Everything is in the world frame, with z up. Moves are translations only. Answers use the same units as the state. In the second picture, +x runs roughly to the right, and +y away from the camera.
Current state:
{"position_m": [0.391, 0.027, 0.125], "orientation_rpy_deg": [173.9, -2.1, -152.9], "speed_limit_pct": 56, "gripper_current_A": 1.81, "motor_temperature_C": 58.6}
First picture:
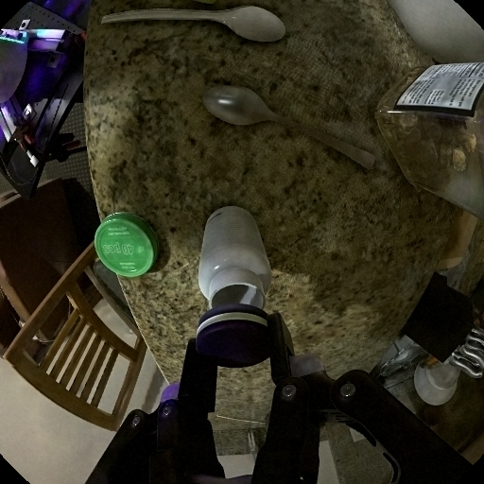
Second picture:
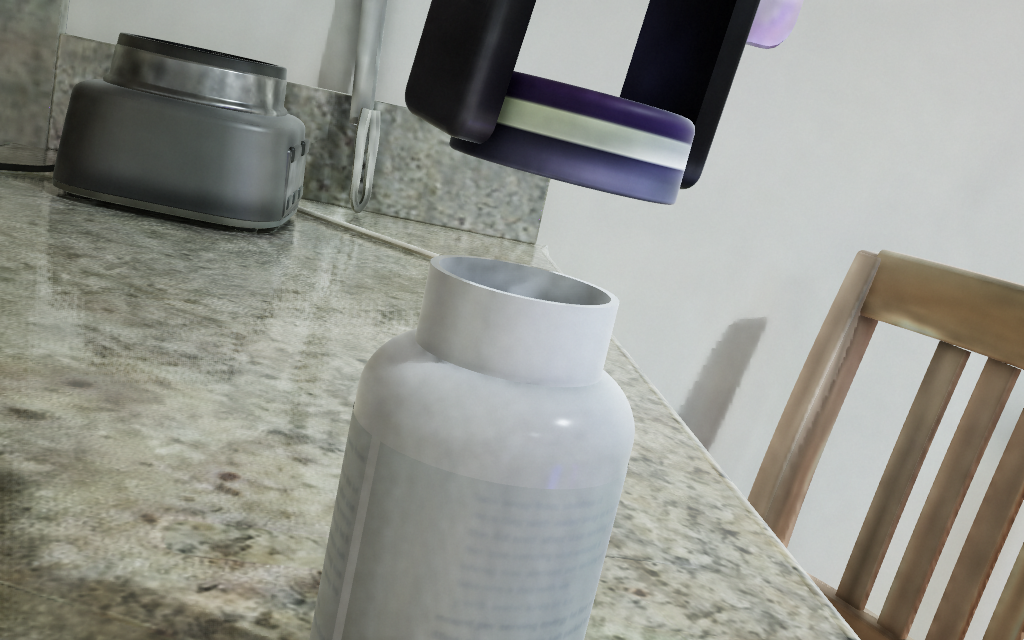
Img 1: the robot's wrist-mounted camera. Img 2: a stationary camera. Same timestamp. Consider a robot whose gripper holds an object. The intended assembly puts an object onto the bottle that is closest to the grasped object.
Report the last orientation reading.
[173.9, -2.1, -152.9]

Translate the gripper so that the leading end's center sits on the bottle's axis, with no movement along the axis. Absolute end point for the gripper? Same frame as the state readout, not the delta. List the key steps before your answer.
Now at [0.391, 0.027, 0.125]
Move by [-0.002, 0.000, 0.000]
x: 0.391 - 0.002 = 0.389
y: 0.027 + 0.000 = 0.027
z: 0.125 + 0.000 = 0.125
Final answer: [0.389, 0.027, 0.125]
